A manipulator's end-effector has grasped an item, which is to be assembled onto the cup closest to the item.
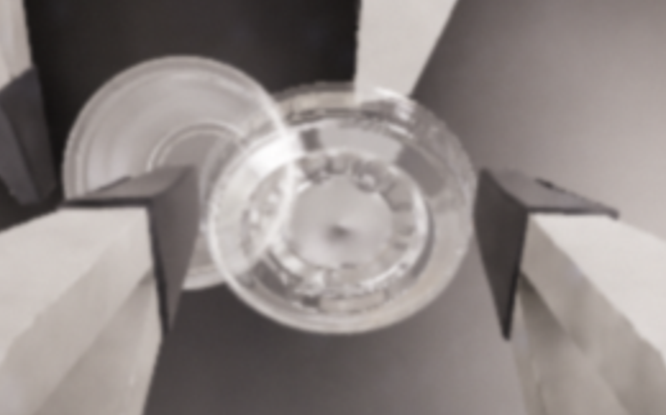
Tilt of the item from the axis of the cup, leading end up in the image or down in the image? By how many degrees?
Up, 33.5°
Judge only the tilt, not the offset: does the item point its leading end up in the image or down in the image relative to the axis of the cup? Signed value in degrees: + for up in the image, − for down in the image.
+33.5
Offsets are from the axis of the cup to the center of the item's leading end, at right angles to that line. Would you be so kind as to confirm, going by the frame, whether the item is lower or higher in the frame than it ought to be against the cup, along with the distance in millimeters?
Lower, 7.1 mm
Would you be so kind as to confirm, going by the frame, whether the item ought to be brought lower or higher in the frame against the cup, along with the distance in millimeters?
Higher, 7.1 mm
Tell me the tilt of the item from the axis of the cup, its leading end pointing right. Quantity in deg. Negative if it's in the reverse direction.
+0.8
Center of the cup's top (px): (181, 172)
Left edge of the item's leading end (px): (195, 208)
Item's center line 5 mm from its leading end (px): (338, 225)
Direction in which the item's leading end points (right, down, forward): [-0.05, -0.51, 0.86]
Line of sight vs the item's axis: 33.0°
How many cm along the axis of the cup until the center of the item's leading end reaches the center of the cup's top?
Unclear from nearly end-on: probably 1.40 to 3.40 cm. A look from the side would help.
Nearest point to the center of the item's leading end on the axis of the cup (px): (164, 167)
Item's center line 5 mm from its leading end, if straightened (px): (338, 209)
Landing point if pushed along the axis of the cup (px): (338, 210)
